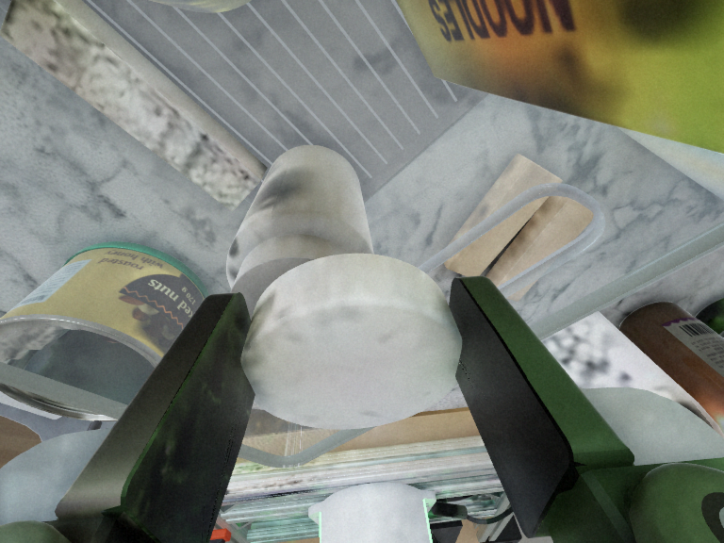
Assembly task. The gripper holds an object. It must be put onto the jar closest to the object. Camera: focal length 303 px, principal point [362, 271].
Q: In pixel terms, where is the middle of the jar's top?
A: [299, 313]

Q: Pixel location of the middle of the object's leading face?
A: [352, 330]

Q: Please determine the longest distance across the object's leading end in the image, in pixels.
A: 195

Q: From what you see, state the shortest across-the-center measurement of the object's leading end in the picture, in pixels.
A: 129

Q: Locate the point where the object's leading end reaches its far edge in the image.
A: [345, 383]

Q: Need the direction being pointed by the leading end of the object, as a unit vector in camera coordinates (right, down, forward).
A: [-0.07, -0.62, 0.78]

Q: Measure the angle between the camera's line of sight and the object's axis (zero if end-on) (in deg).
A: 49.6

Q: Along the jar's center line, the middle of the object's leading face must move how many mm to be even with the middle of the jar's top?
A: 16.4 mm

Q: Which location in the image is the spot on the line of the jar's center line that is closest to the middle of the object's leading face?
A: [293, 357]

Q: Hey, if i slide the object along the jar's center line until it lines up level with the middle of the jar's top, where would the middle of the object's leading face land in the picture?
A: [349, 287]

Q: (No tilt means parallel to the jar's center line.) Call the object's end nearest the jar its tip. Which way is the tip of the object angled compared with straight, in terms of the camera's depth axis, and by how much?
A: Toward the camera, 2.2°

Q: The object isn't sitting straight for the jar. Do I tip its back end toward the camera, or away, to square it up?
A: Toward

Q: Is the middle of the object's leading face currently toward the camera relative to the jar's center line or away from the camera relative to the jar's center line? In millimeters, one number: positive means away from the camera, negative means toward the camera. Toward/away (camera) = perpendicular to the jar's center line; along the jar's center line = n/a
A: -10.6

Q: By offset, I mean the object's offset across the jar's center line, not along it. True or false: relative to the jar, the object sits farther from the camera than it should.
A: False

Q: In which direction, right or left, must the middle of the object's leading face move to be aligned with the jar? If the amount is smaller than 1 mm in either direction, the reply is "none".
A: left

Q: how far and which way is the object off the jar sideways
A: 14.4 mm right
